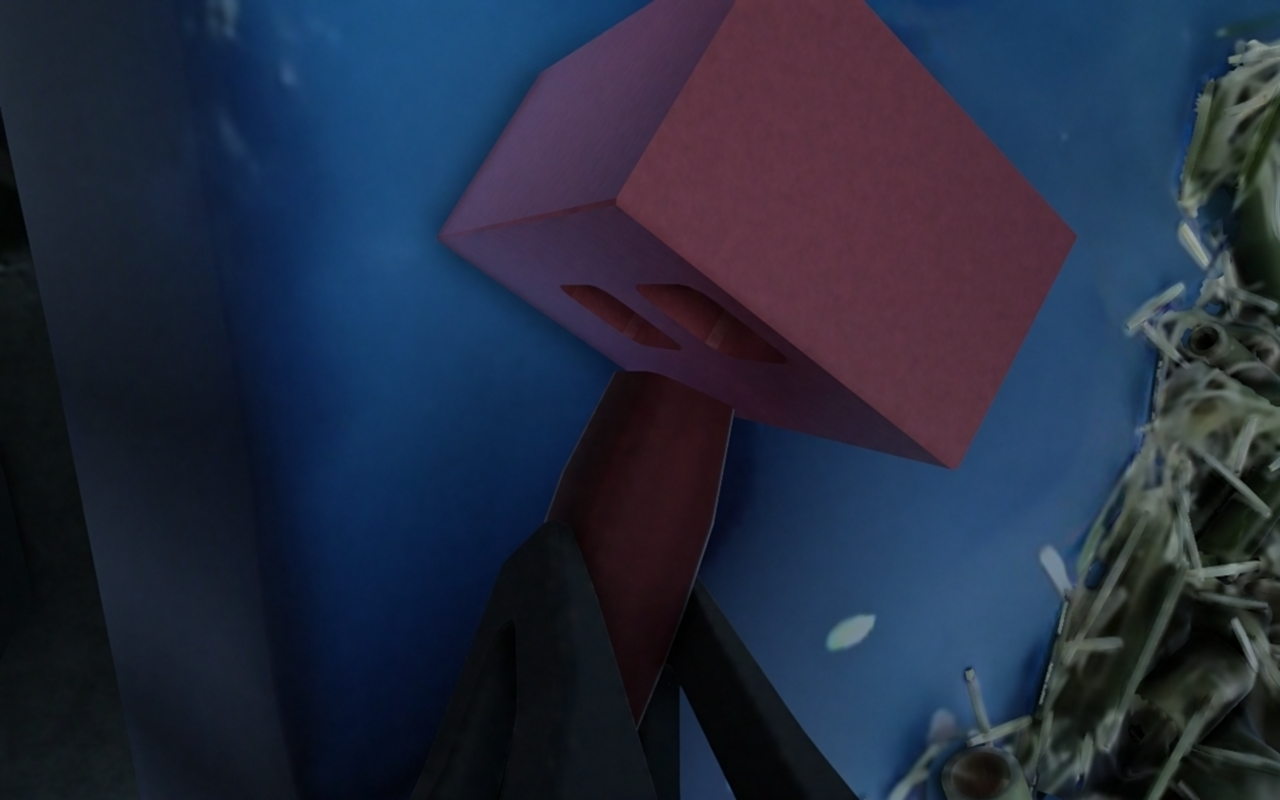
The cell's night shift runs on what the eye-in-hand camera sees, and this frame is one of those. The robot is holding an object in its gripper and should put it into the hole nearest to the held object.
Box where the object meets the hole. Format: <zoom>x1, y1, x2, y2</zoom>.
<zoom>440, 230, 890, 680</zoom>
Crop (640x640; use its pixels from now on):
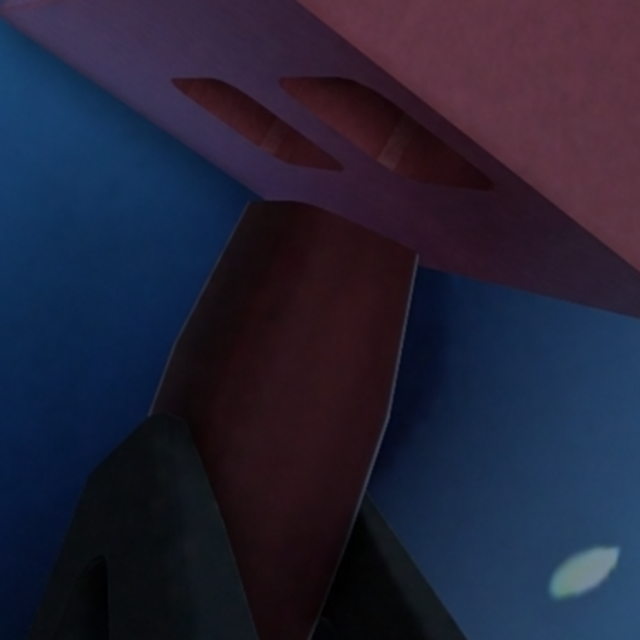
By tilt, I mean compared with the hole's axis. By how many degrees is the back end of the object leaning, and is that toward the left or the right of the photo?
10.6°, toward the right.
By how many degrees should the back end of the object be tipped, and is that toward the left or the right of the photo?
10.6°, toward the left.
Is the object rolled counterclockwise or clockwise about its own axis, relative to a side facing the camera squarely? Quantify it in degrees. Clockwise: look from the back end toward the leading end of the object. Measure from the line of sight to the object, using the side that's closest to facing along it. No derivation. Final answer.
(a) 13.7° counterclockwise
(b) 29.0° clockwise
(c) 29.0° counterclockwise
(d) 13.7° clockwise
b
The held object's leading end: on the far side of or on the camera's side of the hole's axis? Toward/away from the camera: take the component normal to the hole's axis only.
far side
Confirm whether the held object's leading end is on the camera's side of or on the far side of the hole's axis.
far side
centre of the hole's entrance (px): (383, 133)
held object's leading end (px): (332, 228)
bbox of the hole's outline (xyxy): [264, 76, 511, 194]
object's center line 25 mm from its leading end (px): (255, 449)
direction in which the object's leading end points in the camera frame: [0.33, -0.93, 0.14]
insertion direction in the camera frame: [0.50, -0.86, 0.14]
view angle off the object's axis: 80.4°
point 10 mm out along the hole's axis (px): (338, 213)
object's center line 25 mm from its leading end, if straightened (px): (215, 430)
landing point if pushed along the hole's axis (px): (382, 139)
